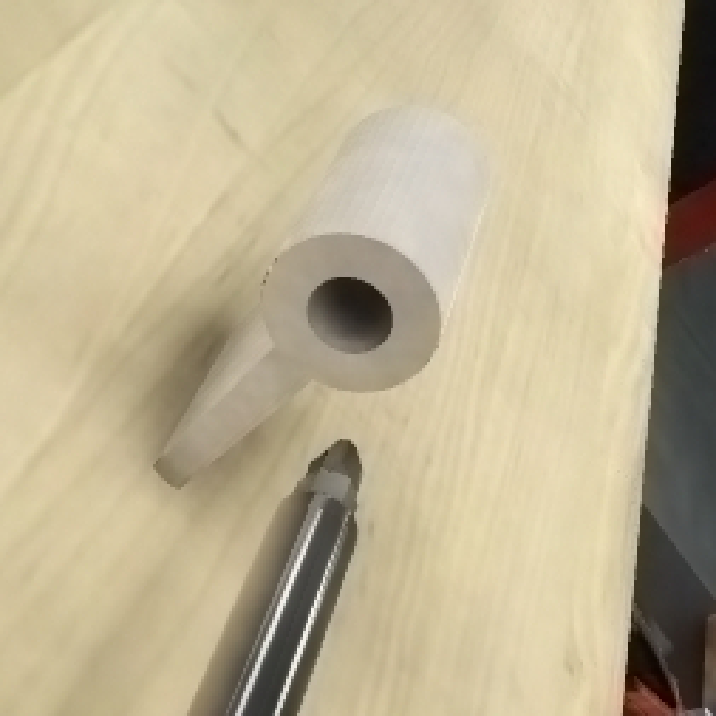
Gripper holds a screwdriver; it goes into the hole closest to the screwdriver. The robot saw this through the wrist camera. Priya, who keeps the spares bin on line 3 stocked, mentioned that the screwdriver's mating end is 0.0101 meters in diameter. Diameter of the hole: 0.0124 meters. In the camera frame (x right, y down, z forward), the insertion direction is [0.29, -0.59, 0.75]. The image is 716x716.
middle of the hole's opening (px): (349, 316)
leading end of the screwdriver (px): (345, 446)
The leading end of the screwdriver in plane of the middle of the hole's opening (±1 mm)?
no
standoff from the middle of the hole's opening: 28 mm
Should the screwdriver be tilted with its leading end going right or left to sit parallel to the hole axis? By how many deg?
0 deg
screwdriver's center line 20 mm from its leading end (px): (304, 552)
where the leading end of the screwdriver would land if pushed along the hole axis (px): (391, 330)
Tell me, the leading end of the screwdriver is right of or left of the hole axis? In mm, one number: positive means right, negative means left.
6
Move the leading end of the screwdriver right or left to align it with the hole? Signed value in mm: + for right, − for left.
-6
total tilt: 0 deg
